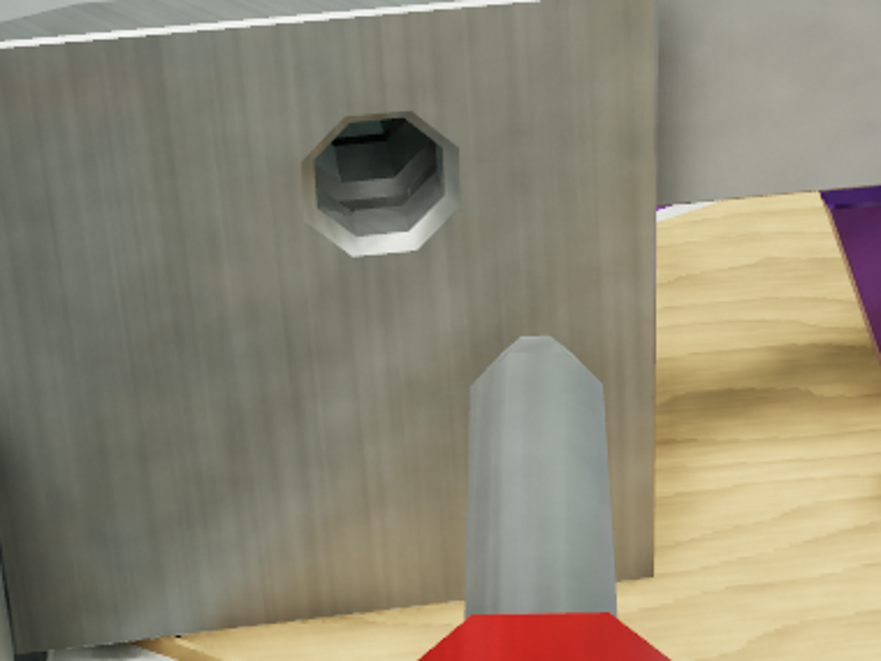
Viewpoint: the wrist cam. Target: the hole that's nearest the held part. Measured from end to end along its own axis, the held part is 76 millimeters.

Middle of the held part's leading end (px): [536, 362]
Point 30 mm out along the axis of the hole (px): [437, 420]
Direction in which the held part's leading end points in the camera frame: [0.01, -0.45, 0.89]
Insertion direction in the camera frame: [-0.15, -0.43, 0.89]
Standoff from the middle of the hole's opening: 23 mm
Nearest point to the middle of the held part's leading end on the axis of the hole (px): [421, 354]
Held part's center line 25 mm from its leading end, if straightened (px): [615, 615]
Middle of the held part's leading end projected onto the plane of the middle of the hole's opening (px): [482, 191]

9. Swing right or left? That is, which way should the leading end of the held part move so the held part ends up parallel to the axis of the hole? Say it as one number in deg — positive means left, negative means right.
9.1

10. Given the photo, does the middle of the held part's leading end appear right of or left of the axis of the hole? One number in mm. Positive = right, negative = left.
7

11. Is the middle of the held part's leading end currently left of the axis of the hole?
No

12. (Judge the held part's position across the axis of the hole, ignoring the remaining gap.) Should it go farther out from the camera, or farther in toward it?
Farther in toward the camera, 3 mm.
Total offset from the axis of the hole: 7 mm
